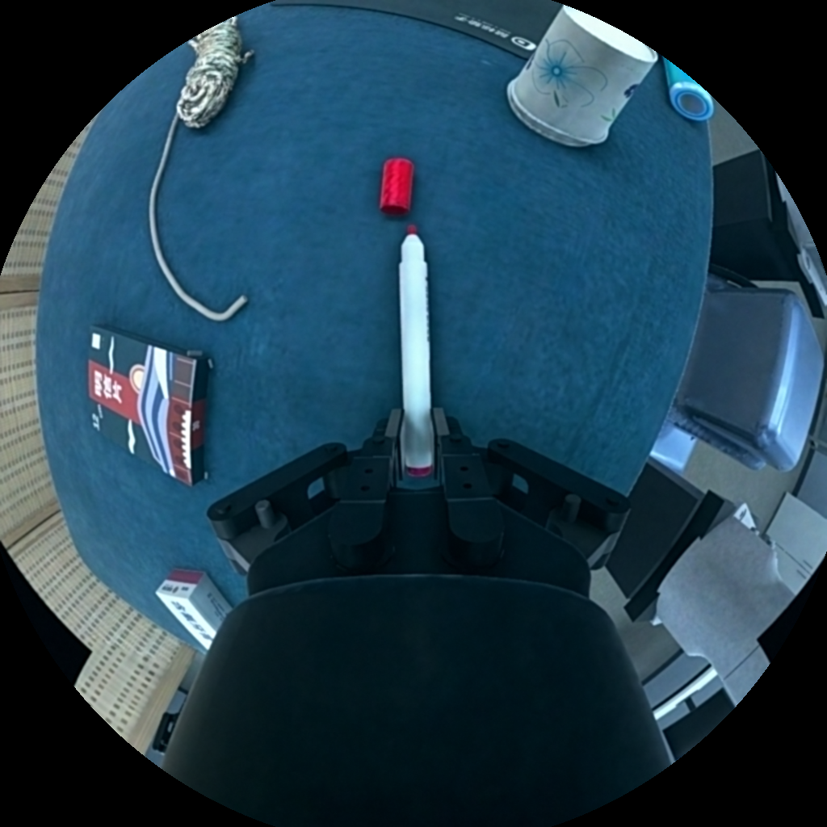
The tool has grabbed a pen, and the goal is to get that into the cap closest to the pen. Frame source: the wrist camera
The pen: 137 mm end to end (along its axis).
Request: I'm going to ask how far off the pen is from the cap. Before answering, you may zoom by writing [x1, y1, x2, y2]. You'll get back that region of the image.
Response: [350, 190, 450, 290]
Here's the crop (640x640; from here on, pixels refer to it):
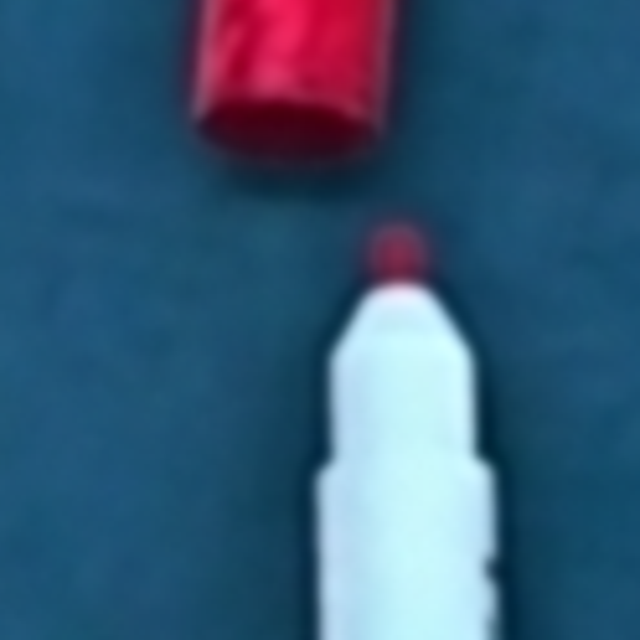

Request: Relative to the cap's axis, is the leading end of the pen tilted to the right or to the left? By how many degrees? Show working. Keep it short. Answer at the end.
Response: Leading end at [397, 232]
30 mm back along its center line: [406, 542]
If it were straight, that would be at [374, 555]
The difference has a component of 29.5 px to the right
At about 11.92 px/mm, that's 29.5 / 11.92 = 2.5 mm
Its rear end leans asin(2.5 / 30) = 5° that way, so its leading end points to the left
=> 5° left

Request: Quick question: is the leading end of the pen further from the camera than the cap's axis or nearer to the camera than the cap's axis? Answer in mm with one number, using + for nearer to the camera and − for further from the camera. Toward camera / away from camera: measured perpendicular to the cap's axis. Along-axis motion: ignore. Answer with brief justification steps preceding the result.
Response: Leading end at [397, 232], cap at [288, 134]
Gap along the axis ≈ 7.3 mm
Pushed straight in, it lands at [402, 158]
Its miss has a component of 16.9 px further from the camera
Scale that way ≈ 4.0 px/mm
Offset = 16.9 / 4.0 = 4.2 mm
=> -4.2

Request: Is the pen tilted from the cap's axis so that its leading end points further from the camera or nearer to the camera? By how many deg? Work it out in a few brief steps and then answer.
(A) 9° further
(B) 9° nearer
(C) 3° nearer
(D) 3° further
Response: If it were straight, the pen would be seen about 71° from end-on
It's seen about 62° from end-on
Its rear end leans 71 - 62 = 9° nearer to the camera, so its leading end points further from the camera
=> A

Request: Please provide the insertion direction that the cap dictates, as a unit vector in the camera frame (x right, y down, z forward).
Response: [0.06, -0.96, -0.28]

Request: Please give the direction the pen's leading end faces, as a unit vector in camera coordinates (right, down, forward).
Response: [-0.03, -0.99, -0.13]

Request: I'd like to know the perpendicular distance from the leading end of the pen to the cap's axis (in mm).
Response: 10.8
